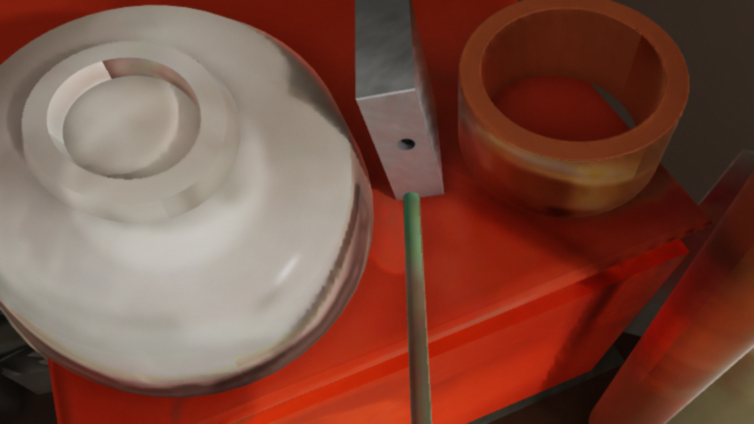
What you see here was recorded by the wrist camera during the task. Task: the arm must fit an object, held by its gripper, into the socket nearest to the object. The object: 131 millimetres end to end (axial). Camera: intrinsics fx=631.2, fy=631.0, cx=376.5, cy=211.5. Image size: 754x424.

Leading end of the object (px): [411, 196]
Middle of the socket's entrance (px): [406, 144]
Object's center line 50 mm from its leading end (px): [416, 311]
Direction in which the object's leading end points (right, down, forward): [-0.01, -0.82, 0.57]
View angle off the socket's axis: 54°
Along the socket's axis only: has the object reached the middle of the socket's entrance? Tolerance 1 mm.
No
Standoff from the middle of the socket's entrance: 25 mm
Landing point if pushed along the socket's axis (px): [408, 144]
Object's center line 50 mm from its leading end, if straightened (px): [418, 316]
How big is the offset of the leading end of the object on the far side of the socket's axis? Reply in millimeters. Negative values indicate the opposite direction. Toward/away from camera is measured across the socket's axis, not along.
0
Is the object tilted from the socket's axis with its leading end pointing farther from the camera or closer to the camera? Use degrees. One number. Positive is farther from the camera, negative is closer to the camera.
4
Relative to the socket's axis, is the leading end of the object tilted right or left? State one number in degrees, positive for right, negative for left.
1
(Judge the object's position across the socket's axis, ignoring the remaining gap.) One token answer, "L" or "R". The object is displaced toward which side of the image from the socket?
R
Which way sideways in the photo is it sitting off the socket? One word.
right
